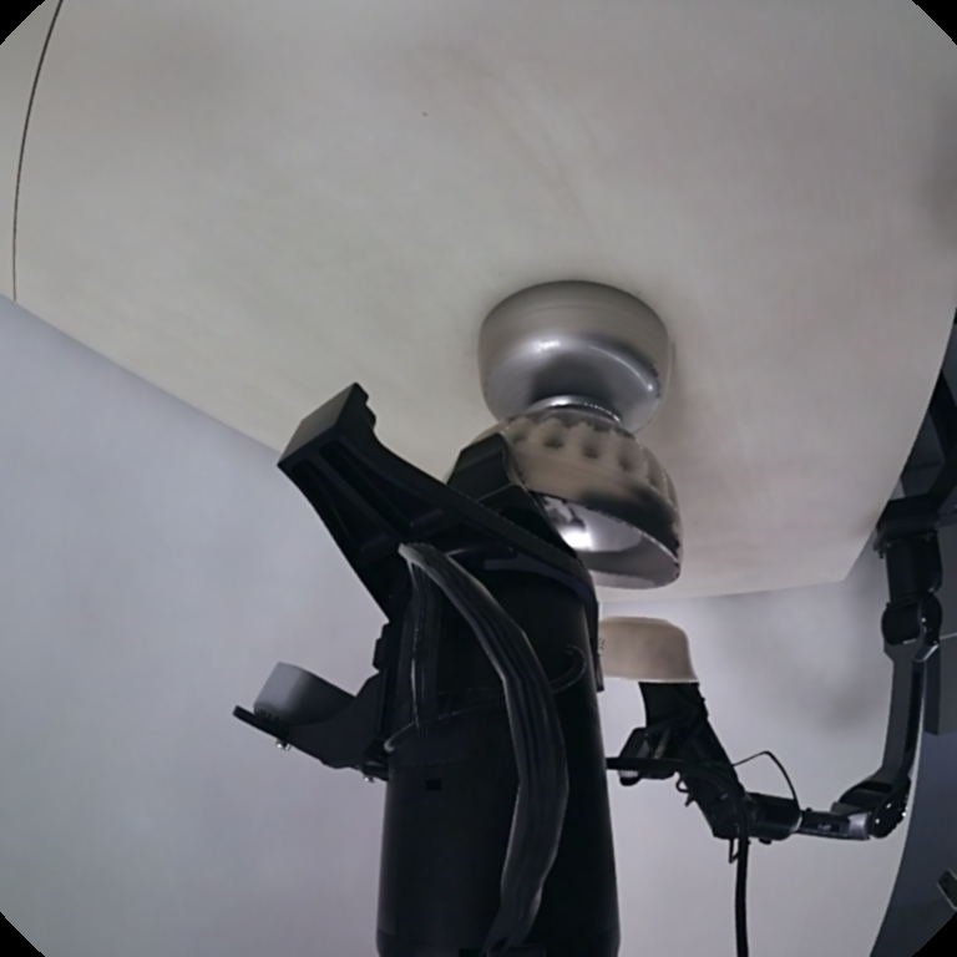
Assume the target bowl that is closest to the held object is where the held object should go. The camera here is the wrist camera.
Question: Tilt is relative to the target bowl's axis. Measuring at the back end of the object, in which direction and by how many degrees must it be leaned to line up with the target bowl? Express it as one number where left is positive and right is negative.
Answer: -13°

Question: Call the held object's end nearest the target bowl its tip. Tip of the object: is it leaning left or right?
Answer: Right.

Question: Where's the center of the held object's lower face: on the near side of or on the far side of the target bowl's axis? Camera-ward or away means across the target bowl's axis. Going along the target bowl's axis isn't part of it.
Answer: near side

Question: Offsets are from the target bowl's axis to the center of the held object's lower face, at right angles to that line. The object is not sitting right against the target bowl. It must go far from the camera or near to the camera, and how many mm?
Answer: Far from the camera, by 17 mm.
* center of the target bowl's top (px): (572, 432)
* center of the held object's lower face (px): (584, 442)
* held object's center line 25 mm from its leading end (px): (573, 479)
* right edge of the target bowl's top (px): (623, 433)
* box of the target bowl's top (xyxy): [521, 403, 622, 455]
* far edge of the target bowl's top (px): (572, 456)
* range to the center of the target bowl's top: 28.9 cm
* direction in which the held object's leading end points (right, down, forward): [0.35, -0.87, 0.36]
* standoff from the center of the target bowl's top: 1.7 cm
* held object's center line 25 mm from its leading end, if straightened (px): (584, 480)
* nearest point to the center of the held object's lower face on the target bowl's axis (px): (571, 455)
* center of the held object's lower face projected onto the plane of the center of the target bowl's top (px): (585, 418)
